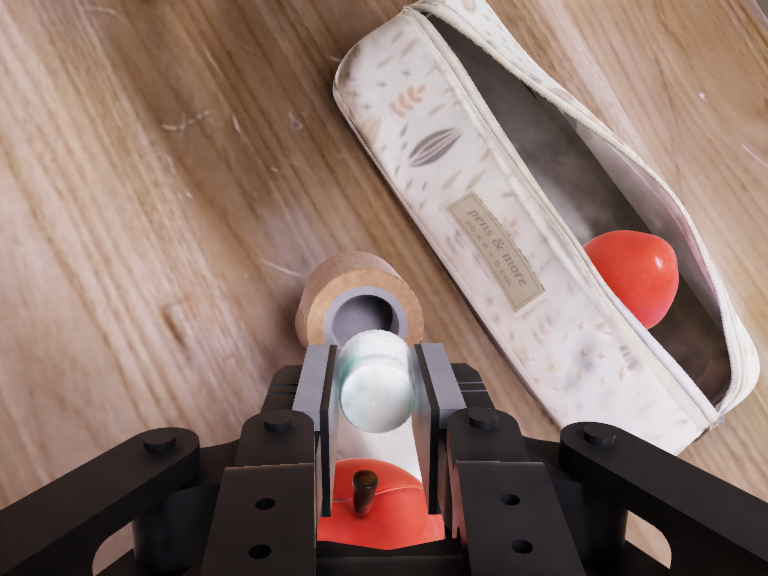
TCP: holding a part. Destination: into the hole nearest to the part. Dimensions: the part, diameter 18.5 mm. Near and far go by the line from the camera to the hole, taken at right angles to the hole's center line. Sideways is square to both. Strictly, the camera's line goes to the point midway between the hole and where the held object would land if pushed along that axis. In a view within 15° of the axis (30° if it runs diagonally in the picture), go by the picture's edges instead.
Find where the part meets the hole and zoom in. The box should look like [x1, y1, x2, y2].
[290, 240, 490, 440]
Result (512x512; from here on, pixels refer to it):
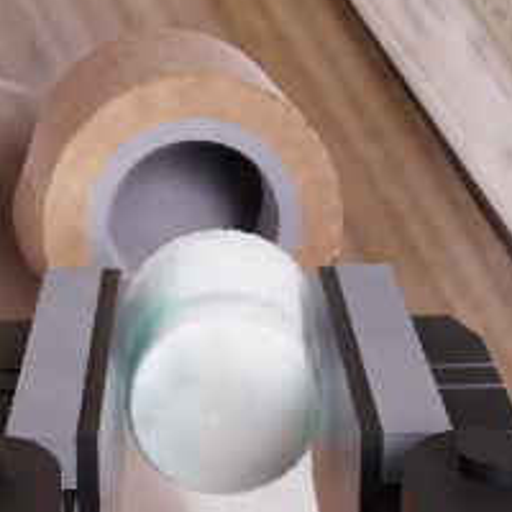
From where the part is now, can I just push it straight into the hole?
Not yet. Tilt the part's back end 6.6° right, pivoting on its leading end. Shift the part 1.5 mm right. Then slide it straight in.
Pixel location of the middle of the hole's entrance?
(193, 225)
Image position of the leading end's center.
(219, 323)
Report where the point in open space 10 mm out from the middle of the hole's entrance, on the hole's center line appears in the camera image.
(204, 250)
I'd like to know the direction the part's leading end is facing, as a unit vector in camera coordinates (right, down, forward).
[-0.03, -0.24, 0.97]
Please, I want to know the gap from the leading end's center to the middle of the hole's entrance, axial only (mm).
32.9
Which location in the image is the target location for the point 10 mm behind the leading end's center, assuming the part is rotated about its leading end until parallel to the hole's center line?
(234, 360)
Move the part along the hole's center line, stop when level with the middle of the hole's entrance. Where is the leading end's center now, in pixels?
(180, 228)
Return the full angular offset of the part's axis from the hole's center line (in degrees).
6.7
